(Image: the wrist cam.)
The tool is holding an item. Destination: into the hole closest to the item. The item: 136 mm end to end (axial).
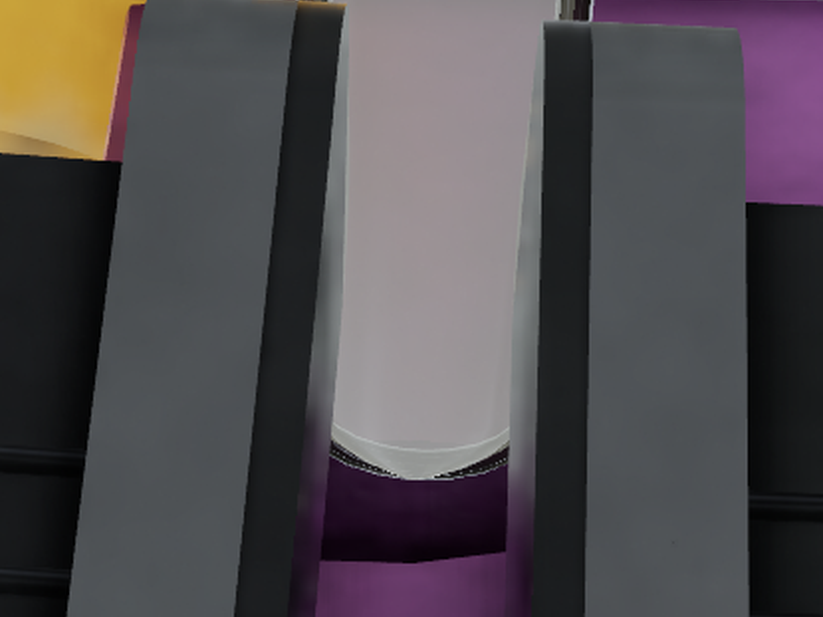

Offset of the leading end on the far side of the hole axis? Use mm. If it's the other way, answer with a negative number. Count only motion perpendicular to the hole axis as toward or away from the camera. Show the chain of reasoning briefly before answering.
Leading end at (414, 475), hole at (369, 499)
Gap along the axis ≈ 2.5 mm
Pushed straight in, it lands at (415, 507)
Its miss has a component of 10.6 px to the near side
Scale that way ≈ 19.03 px/mm
Offset = 10.6 / 19.03 = 0.6 mm
Answer: -0.6

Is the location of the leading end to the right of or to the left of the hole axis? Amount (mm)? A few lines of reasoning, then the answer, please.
Leading end at (414, 475), hole at (369, 499)
Gap along the axis ≈ 2.5 mm
Pushed straight in, it lands at (415, 507)
Its miss has a component of 45.3 px right
Scale that way ≈ 22.9 px/mm
Offset = 45.3 / 22.9 = 2.0 mm
Answer: right, 2.0 mm

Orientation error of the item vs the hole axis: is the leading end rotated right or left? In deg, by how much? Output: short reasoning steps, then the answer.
Leading end at (414, 475)
20 mm back along its center line: (433, 174)
If it were straight, that would be at (398, 174)
The difference has a component of 35.1 px right
At about 26.52 px/mm, that's 35.1 / 26.52 = 1.3 mm
Its tail end leans asin(1.3 / 20) = 4° that way, so its leading end points left
Answer: left, 4 degrees
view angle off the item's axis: 35 degrees
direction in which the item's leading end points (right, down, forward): [-0.06, 0.62, 0.79]
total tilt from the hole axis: 4 degrees
